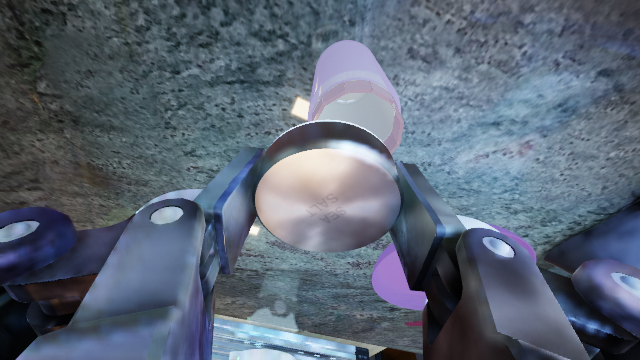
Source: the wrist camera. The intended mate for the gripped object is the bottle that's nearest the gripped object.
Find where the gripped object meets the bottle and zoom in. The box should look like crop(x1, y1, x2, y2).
crop(150, 10, 410, 270)
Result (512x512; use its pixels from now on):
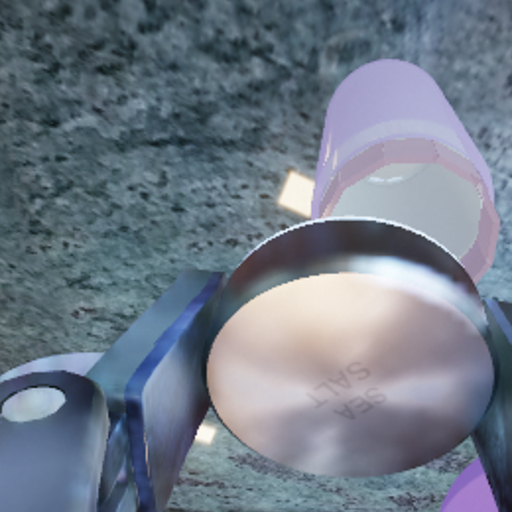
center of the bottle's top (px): [406, 245]
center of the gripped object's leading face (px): [349, 336]
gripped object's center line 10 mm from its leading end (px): [348, 376]
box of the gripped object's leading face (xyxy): [220, 214, 482, 421]
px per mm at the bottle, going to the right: 4.8
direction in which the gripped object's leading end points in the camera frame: [0.03, -0.63, 0.78]
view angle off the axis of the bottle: 29°
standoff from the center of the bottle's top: 27 mm
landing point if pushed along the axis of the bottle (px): [350, 257]
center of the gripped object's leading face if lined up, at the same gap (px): [420, 323]
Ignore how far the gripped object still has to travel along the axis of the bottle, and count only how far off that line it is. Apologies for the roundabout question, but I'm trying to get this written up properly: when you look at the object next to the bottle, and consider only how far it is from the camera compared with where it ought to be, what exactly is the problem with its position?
It's too far from the camera
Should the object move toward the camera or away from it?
toward
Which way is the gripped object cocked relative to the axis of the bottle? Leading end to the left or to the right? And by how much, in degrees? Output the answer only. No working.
0°
